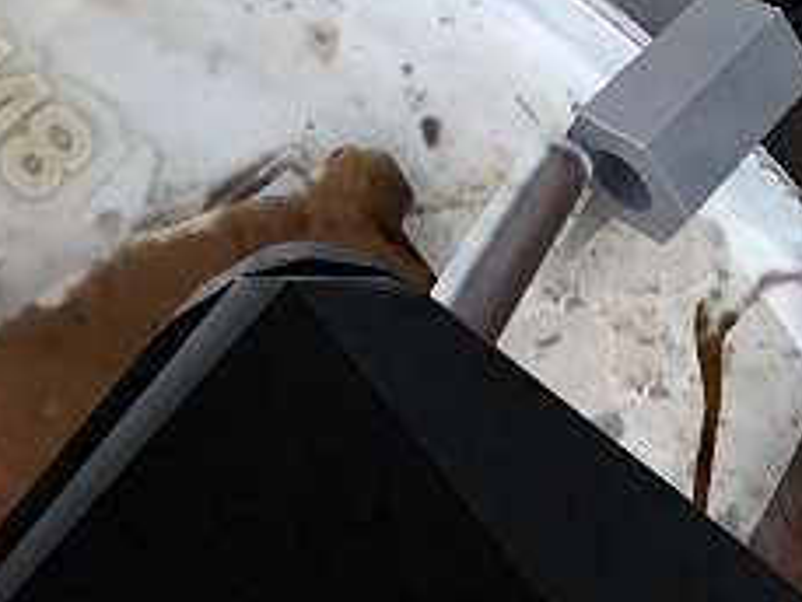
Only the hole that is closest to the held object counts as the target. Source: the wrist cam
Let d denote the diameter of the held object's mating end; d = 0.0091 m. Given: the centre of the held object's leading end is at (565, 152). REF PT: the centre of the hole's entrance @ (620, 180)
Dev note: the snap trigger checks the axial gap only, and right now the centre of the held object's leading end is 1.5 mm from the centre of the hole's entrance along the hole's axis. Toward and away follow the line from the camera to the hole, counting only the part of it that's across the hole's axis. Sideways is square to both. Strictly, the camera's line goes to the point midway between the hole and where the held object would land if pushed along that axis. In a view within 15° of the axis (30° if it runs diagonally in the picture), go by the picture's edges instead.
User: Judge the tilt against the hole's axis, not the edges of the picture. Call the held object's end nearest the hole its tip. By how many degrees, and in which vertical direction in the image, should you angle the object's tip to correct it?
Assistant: 13° down
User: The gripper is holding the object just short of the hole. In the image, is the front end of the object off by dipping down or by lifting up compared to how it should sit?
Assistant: up
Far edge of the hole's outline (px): (607, 191)
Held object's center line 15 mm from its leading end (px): (503, 252)
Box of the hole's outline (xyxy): [589, 148, 651, 212]
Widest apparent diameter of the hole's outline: 83 px
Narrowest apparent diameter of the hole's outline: 34 px
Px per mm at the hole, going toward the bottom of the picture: 8.3
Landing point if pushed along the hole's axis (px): (573, 145)
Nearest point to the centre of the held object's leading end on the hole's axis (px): (612, 188)
